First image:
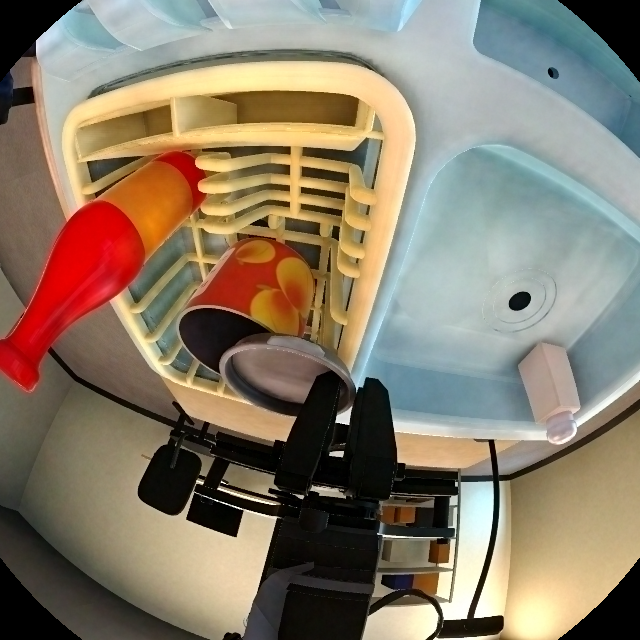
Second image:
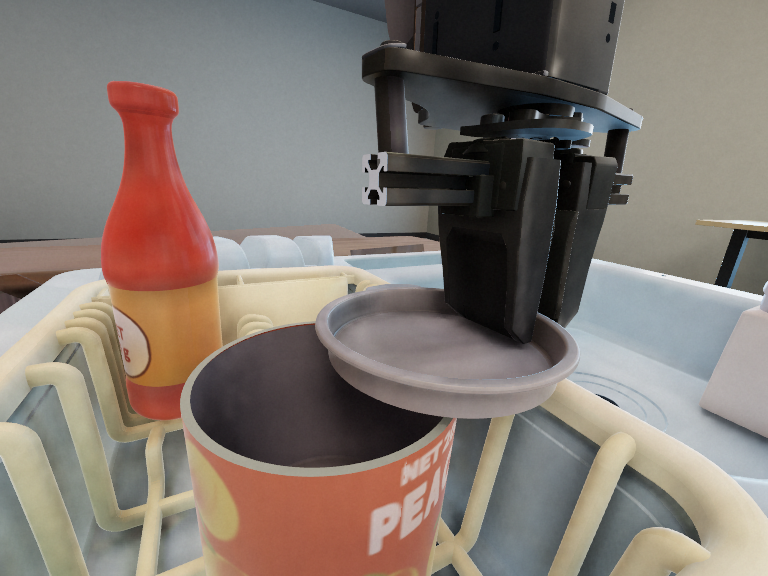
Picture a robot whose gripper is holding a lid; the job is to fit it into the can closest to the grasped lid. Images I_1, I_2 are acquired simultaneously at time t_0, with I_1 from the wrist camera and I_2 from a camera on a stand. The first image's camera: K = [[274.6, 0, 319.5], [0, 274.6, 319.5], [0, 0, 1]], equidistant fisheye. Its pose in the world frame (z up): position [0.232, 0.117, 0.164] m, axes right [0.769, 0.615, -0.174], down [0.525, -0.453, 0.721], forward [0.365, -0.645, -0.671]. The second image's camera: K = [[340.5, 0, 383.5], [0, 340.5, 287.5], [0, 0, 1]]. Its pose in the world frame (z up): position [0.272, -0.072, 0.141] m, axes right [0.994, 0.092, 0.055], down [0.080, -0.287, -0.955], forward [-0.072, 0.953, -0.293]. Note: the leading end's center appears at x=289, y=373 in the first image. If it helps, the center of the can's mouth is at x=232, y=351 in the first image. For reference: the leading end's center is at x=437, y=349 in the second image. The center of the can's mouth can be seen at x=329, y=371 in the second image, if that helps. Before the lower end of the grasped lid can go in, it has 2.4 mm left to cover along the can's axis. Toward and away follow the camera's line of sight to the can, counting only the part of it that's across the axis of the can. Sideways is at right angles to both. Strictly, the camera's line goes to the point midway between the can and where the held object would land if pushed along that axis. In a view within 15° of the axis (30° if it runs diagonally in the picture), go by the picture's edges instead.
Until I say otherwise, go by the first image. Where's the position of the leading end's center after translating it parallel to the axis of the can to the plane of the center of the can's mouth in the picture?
x=290, y=369
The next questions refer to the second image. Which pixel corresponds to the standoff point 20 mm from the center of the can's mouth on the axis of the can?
x=330, y=293
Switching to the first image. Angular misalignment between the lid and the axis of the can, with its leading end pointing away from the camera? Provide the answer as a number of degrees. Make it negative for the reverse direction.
2
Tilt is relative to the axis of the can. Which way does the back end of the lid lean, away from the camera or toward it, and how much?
Toward the camera, 2 degrees.
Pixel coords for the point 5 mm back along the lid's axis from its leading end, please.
x=287, y=382
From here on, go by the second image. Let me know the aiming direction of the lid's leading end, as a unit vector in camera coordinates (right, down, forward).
[-0.06, 0.96, 0.27]
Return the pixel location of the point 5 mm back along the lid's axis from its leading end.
x=439, y=332
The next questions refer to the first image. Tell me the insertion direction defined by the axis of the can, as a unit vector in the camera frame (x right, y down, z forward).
[0.17, -0.72, 0.67]
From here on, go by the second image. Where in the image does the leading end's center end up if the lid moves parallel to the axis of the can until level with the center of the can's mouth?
x=436, y=357
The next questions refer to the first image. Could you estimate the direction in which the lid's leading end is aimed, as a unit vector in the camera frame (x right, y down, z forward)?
[0.16, -0.71, 0.69]
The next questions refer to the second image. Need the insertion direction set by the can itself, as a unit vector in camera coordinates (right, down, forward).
[-0.06, 0.95, 0.29]
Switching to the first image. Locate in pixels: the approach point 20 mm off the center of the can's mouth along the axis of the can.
x=218, y=386
